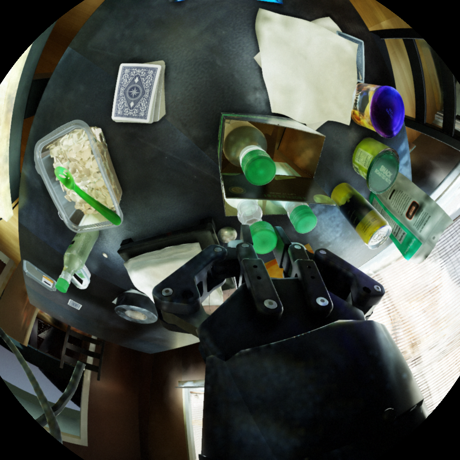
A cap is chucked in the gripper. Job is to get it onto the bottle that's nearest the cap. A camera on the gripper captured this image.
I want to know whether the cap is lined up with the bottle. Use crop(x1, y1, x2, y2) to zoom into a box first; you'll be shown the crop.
crop(220, 190, 320, 290)
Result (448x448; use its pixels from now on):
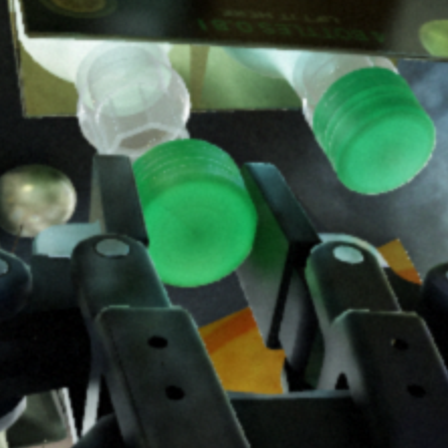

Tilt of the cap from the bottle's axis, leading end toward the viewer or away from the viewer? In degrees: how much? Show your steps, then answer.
If it were straight, the cap would be seen about 44° from end-on
It's seen about 29° from end-on
Its rear end leans 44 - 29 = 15° toward the viewer, so its leading end points away from the viewer
So: away, 15 deg

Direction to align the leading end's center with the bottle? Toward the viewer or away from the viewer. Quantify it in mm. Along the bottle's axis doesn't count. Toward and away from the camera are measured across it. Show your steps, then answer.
Leading end at (180,191), bottle at (150,160)
Gap along the axis ≈ 5.9 mm
Pushed straight on, it lands at (174,172)
Its miss has a component of 19.1 px away from the viewer
Scale that way ≈ 3.52 px/mm
Offset = 19.1 / 3.52 = 5.4 mm
So: toward, 5.4 mm

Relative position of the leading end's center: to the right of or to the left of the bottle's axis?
right
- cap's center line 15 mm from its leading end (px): (192,227)
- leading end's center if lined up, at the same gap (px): (155,179)
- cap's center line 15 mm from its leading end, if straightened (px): (197,242)
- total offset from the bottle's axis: 6.8 mm
